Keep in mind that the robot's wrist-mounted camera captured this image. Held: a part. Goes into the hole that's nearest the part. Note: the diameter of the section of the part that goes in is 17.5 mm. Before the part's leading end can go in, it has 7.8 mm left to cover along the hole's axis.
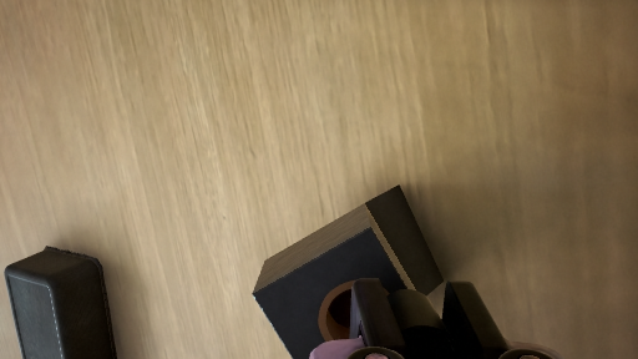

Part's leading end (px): (404, 315)
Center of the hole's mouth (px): (358, 319)
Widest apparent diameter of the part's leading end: 59 px
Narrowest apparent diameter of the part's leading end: 53 px
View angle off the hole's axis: 20 degrees
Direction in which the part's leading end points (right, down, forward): [-0.04, -0.28, 0.96]
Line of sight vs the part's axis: 29 degrees
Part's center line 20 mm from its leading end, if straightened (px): (413, 344)
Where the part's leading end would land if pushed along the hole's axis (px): (401, 305)
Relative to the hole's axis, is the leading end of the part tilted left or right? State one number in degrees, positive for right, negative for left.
-2
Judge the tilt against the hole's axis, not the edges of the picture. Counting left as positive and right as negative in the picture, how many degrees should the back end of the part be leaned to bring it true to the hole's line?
2°
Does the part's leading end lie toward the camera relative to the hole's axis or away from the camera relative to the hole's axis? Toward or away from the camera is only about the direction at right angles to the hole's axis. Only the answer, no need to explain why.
Toward
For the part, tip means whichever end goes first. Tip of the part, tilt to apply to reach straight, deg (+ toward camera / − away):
-8°
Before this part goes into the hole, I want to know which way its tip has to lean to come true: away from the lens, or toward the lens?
Away from the lens
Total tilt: 8 degrees
